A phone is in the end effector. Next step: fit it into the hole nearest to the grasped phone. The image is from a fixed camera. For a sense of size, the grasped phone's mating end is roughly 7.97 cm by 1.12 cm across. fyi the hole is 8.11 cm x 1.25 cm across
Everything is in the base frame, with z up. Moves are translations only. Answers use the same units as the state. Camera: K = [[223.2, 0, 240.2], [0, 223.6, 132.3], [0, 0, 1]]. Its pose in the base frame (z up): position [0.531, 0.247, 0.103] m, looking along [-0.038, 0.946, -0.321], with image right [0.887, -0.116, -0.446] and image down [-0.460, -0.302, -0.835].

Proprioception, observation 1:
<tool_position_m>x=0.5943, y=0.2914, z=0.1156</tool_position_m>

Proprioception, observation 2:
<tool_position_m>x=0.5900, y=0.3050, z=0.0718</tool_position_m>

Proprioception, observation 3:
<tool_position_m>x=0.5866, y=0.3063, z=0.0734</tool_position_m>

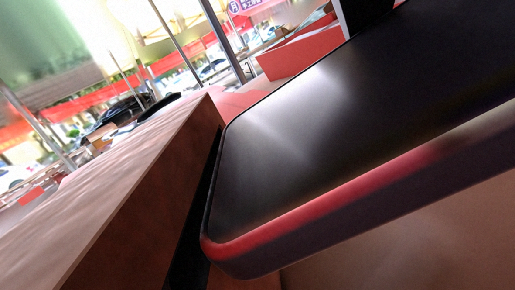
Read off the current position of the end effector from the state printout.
x=0.5866, y=0.3063, z=0.0734

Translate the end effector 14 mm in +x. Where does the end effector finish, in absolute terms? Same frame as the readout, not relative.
x=0.6006, y=0.3063, z=0.0734

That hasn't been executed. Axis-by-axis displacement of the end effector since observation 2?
x=-0.0034, y=0.0013, z=0.0016
